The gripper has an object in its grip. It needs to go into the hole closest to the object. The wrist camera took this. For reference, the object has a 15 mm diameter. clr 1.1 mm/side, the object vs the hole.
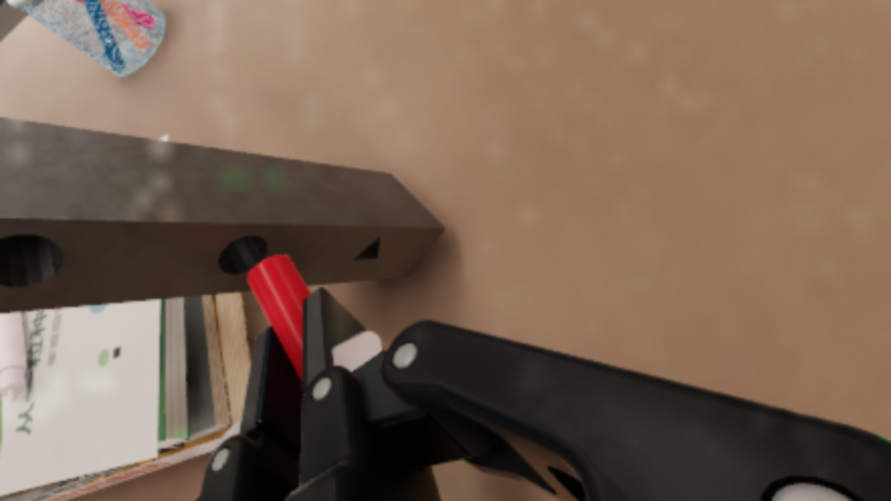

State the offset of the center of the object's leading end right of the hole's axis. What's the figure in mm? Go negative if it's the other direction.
4.7

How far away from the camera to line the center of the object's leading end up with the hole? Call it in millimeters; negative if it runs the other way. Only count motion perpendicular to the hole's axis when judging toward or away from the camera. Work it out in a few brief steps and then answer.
Leading end at x=267, y=267, hole at x=243, y=255
Gap along the axis ≈ 11.7 mm
Pushed straight in, it lands at x=252, y=242
Its miss has a component of 6.3 px towards the camera
Scale that way ≈ 1.95 px/mm
Offset = 6.3 / 1.95 = 3.2 mm
Answer: 3.2

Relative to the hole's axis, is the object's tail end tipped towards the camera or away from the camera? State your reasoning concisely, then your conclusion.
If it were straight, the object would be seen about 53° from end-on
It's seen about 65° from end-on
Its tail end leans 65 - 53 = 12° away from the camera, so its leading end points towards the camera
Answer: Away

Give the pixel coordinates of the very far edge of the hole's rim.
x=251, y=269

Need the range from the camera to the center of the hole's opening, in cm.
14.8 cm

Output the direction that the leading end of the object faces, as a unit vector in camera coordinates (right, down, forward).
[-0.50, -0.77, 0.40]

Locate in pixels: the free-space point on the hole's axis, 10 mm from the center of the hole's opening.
x=255, y=276
